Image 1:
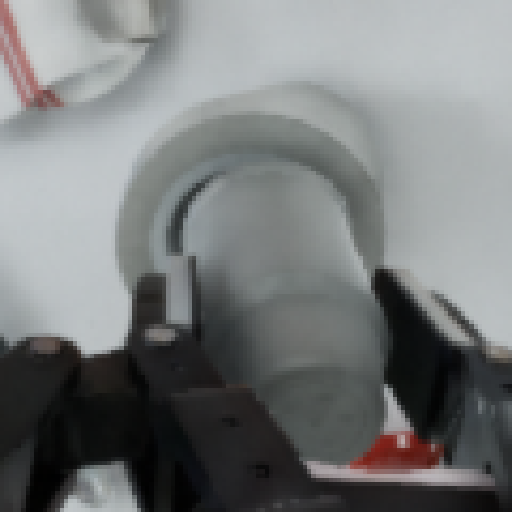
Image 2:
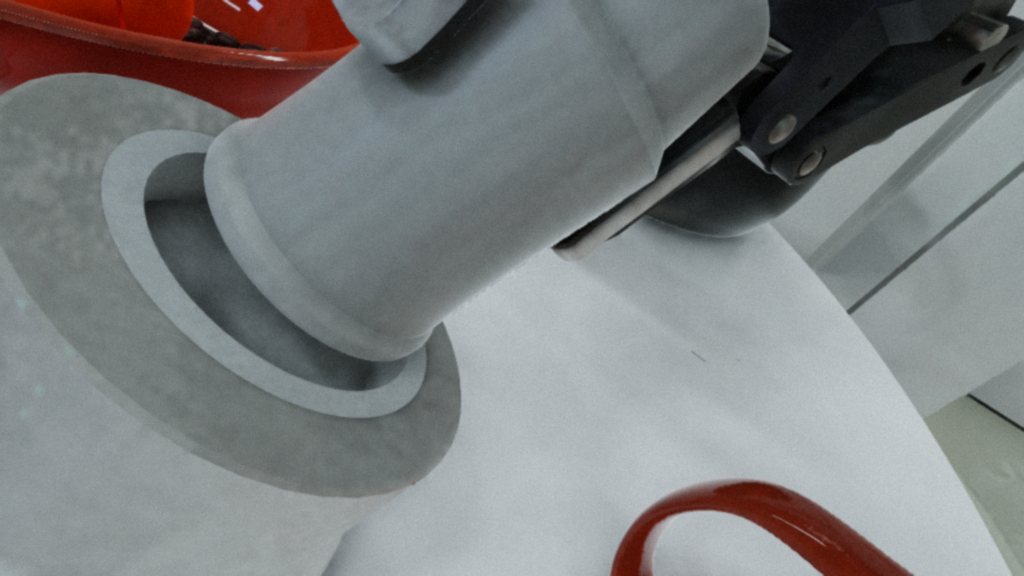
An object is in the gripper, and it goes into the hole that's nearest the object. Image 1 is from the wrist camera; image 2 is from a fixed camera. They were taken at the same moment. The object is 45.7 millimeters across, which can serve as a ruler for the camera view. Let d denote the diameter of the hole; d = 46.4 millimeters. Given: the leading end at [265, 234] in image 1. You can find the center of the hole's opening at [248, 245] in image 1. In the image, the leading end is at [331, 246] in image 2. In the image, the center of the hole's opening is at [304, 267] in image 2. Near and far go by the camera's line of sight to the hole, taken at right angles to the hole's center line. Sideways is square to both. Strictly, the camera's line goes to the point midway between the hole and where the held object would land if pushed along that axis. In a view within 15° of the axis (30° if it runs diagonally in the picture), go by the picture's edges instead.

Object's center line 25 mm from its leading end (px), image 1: [277, 284]
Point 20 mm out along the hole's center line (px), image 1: [254, 276]
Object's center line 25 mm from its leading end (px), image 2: [444, 163]
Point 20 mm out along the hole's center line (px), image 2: [392, 187]
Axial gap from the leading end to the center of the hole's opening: 0.003 m
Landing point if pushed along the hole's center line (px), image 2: [320, 256]
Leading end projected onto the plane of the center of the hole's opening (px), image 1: [264, 230]
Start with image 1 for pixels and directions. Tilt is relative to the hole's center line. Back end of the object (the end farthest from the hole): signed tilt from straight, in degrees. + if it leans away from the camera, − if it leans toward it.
6°
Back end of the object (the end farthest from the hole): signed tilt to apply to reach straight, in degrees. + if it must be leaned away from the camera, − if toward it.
-6°
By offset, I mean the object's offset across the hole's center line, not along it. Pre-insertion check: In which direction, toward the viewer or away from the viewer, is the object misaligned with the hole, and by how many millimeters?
Toward the viewer, 3 mm
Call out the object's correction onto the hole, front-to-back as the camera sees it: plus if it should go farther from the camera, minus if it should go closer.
+3 mm
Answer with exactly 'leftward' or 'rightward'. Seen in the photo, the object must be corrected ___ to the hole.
leftward
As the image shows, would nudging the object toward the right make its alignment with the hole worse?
Yes
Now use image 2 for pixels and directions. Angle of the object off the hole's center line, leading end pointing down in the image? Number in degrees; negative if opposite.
-5
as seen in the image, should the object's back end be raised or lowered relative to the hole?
it should be raised.
